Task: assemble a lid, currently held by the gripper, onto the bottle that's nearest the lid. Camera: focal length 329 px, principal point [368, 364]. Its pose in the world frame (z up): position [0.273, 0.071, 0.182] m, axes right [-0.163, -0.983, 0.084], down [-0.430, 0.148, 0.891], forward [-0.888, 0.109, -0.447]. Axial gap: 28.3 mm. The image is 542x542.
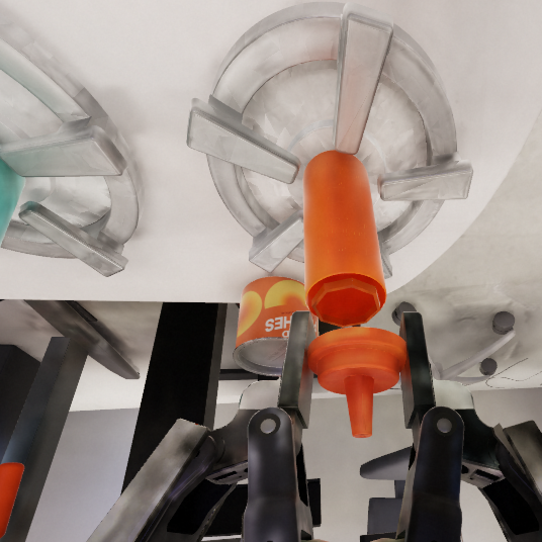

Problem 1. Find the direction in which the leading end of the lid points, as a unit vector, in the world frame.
[0.05, -0.07, -1.00]
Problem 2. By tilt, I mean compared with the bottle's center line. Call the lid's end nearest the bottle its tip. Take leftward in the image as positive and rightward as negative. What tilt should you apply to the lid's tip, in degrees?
3°
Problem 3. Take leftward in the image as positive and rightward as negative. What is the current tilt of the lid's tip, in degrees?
-3°
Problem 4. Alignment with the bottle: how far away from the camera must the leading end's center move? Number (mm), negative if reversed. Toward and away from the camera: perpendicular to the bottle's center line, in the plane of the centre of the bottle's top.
12.6
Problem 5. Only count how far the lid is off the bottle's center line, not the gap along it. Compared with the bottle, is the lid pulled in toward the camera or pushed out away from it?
Pulled in
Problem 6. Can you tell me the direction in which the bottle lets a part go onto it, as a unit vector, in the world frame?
[0.00, 0.00, -1.00]
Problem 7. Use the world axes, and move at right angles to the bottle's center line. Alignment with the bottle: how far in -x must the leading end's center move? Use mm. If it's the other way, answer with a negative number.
11.9
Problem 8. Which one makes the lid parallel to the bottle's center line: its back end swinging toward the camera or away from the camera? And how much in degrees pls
Toward, 3°
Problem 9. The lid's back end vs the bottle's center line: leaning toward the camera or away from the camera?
Away
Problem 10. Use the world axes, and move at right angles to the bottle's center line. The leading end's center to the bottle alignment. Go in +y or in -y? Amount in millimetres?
+y, 5.1 mm
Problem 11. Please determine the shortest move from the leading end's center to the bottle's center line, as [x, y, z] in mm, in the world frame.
[-11.9, 5.1, 0.0]
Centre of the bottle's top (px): [347, 308]
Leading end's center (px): [358, 350]
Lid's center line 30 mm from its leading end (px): [359, 435]
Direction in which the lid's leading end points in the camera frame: [-0.02, -0.92, 0.40]
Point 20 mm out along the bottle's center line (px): [349, 348]
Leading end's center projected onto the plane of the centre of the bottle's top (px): [352, 288]
